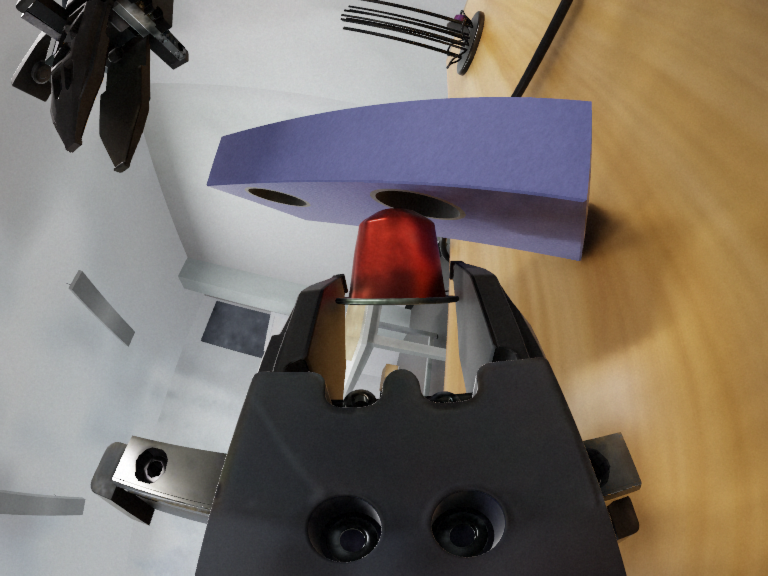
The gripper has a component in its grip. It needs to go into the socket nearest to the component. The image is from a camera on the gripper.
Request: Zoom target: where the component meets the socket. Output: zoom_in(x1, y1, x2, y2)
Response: zoom_in(270, 180, 500, 410)
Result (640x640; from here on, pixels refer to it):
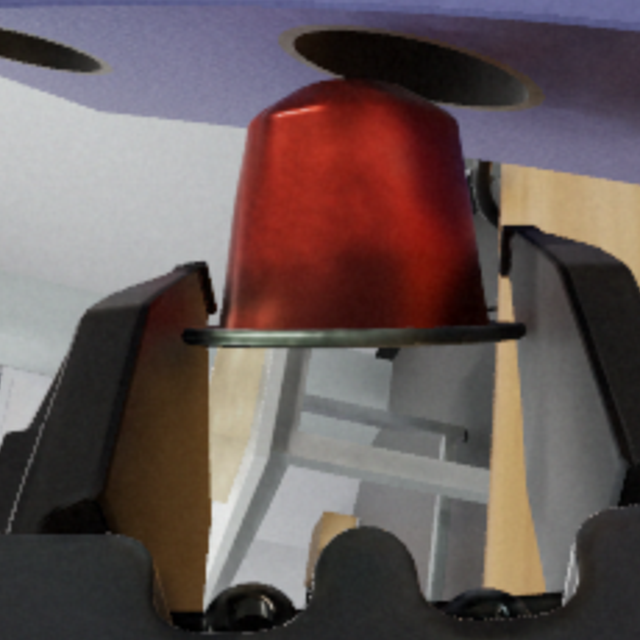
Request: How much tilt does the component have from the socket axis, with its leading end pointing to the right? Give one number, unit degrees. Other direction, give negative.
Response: -14
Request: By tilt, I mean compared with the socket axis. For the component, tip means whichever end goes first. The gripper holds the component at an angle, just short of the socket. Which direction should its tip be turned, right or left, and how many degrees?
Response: Right, 14 degrees
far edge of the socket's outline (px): (402, 94)
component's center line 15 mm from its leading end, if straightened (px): (319, 222)
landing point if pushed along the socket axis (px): (358, 50)
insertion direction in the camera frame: [0.22, -0.97, -0.02]
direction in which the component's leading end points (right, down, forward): [-0.02, -1.00, 0.00]
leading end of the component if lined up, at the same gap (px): (402, 109)
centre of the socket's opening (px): (410, 71)
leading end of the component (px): (349, 90)
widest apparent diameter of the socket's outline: 240 px
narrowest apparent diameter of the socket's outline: 57 px
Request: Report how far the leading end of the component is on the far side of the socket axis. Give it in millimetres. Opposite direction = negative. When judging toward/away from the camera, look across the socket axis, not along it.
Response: -4
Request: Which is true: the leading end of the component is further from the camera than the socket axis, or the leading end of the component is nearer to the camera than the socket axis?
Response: nearer
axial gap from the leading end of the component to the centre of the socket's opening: 5 mm
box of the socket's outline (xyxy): [293, 30, 528, 106]
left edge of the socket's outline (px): (293, 45)
